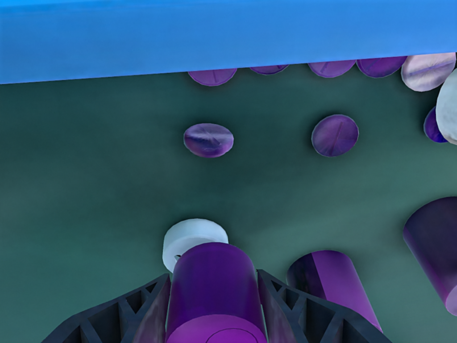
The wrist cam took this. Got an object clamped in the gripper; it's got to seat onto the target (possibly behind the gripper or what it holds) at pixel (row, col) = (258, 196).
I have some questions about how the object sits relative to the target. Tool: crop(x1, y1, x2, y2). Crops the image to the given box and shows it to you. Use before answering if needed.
crop(120, 173, 290, 343)
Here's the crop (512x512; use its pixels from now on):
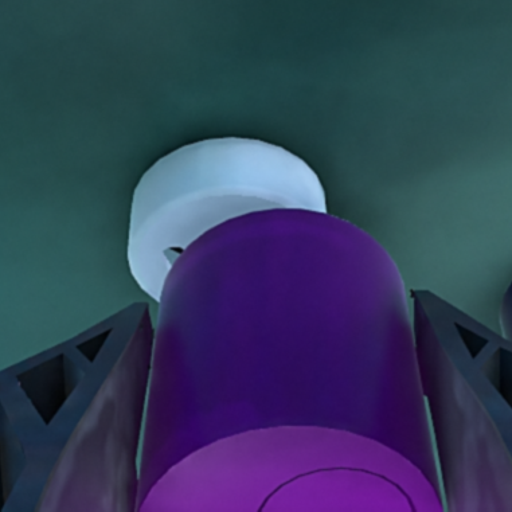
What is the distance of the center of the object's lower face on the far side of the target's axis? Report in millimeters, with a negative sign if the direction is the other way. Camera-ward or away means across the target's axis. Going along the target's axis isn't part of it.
2
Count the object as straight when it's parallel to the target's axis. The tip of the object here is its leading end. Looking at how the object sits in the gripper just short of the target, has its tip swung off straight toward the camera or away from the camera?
Its tip has swung 11° away from the camera.
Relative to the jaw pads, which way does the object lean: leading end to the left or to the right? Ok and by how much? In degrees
1 degree left
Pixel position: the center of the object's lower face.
(283, 307)
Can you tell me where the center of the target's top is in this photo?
(230, 258)
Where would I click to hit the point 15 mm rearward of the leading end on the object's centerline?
(286, 409)
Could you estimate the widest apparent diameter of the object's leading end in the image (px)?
245
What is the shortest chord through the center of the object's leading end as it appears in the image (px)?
192
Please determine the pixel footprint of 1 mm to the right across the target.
8.8
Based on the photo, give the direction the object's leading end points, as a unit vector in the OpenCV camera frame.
[-0.05, -0.43, 0.90]
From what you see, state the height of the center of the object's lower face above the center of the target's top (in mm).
5
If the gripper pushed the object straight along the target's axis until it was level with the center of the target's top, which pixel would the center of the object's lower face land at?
(281, 269)
